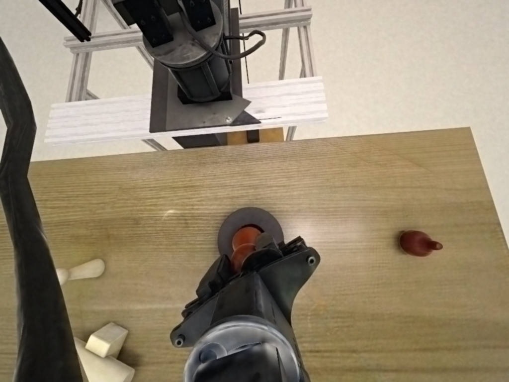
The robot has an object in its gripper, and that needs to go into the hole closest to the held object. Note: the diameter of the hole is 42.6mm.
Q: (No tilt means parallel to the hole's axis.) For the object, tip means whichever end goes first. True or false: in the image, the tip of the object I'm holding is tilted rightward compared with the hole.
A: False
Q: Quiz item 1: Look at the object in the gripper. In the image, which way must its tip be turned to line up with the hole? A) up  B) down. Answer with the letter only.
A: B
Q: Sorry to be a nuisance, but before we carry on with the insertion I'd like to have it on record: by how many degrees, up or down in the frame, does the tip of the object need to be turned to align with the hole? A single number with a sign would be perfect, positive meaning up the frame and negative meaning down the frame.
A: -12°
